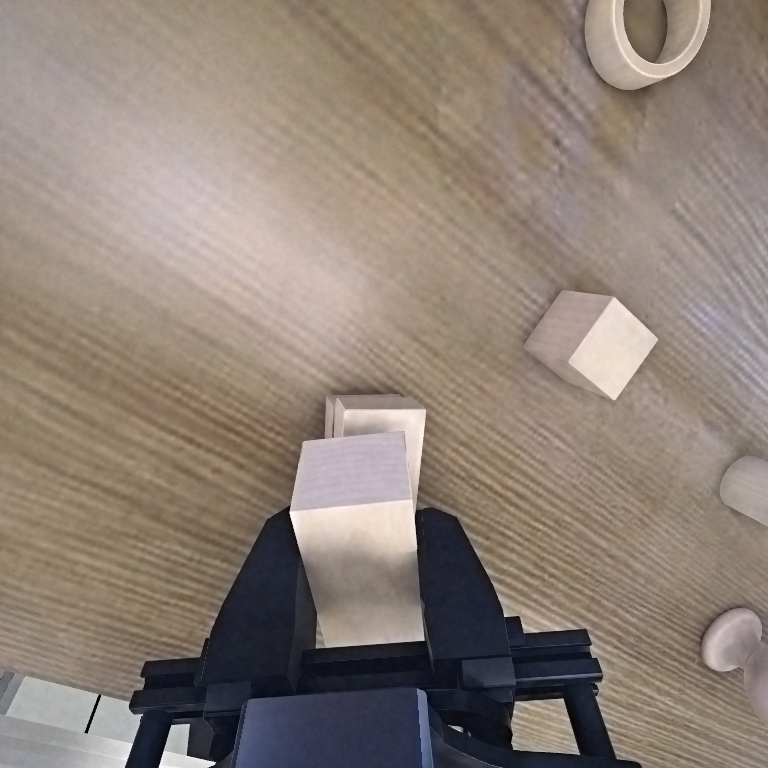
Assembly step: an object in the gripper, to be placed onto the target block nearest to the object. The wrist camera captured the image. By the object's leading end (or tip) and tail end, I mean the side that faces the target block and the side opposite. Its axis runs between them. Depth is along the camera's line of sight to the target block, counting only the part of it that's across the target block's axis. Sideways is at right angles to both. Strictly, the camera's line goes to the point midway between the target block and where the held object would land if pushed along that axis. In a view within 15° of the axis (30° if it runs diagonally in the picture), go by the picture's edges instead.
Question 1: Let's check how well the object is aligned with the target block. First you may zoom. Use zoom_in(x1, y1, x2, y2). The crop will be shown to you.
zoom_in(180, 330, 500, 650)
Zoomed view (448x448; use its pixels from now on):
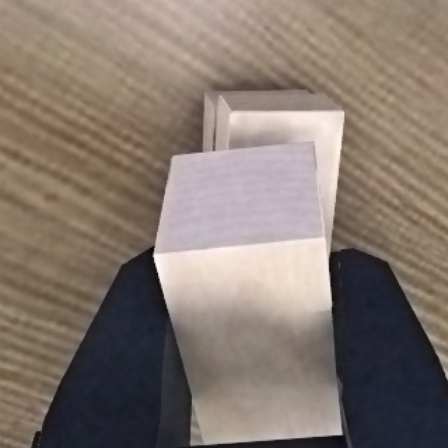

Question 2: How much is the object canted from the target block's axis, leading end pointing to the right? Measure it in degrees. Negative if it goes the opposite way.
19

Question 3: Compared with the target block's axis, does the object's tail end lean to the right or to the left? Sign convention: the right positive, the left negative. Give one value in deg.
-19

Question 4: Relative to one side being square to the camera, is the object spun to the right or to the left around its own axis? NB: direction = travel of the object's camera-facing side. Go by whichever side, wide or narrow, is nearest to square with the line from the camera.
left

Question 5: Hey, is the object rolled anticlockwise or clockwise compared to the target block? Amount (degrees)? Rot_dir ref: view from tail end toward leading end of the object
13 degrees anticlockwise

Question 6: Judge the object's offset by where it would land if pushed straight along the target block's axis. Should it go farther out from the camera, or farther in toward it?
Farther out from the camera, 3.5 mm.

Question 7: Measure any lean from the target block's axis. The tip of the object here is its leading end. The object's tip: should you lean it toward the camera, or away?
away

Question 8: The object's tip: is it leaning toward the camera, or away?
toward

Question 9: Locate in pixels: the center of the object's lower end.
x=260, y=257

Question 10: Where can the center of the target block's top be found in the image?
x=279, y=229

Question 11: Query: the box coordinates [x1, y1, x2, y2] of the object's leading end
[171, 139, 334, 353]

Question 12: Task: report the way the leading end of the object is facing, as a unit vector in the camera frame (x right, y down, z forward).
[-0.03, -0.50, 0.87]

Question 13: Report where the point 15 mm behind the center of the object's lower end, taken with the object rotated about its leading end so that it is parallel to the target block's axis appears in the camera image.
x=278, y=293

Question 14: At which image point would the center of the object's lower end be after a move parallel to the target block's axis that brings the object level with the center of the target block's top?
x=248, y=232
